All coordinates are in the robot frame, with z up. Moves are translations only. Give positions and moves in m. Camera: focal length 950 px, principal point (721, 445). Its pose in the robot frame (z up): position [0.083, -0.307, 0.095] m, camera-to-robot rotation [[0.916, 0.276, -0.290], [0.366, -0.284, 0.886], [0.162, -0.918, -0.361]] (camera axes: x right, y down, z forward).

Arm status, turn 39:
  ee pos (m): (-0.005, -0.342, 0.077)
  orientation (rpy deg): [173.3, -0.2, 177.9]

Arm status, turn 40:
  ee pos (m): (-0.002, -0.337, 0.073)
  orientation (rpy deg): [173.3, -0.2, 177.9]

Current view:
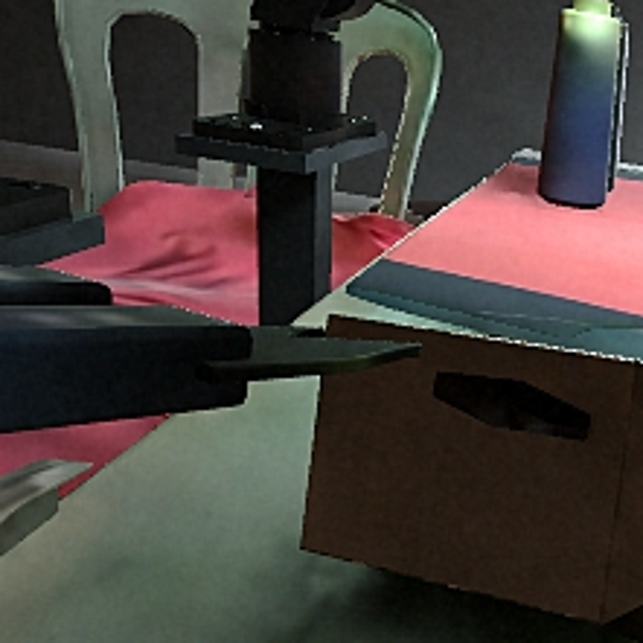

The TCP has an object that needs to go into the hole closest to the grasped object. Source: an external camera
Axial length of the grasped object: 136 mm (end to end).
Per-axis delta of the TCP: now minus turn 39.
(0.003, 0.005, -0.004)

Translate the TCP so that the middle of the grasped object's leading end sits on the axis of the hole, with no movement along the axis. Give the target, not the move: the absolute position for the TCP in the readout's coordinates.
(0.001, -0.339, 0.066)
